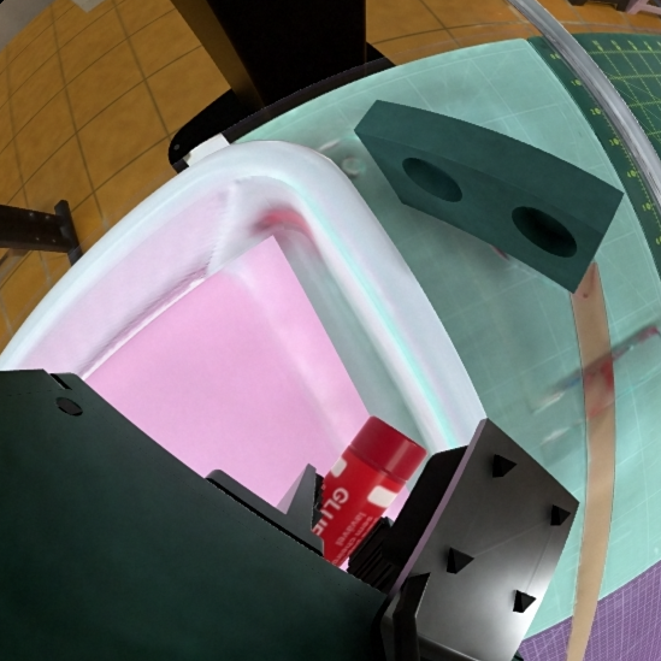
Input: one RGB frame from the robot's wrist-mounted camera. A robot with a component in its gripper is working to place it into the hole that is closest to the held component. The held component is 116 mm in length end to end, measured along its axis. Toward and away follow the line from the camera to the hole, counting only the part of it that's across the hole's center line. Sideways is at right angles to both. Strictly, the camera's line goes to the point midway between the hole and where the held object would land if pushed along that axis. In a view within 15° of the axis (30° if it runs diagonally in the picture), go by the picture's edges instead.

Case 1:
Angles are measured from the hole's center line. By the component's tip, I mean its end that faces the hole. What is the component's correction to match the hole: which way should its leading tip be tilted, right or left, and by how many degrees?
Right, 2 degrees

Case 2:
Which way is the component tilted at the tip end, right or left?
Left

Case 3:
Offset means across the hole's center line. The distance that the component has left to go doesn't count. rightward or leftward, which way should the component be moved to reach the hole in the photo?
rightward

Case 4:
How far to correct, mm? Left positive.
-5 mm

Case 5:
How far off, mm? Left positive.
5 mm

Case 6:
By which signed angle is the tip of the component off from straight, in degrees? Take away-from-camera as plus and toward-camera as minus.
+13°

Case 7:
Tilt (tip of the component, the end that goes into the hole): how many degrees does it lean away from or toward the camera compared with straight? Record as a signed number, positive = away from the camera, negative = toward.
13°

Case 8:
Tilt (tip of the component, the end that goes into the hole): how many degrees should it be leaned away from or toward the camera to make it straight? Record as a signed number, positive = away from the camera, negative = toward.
-13°
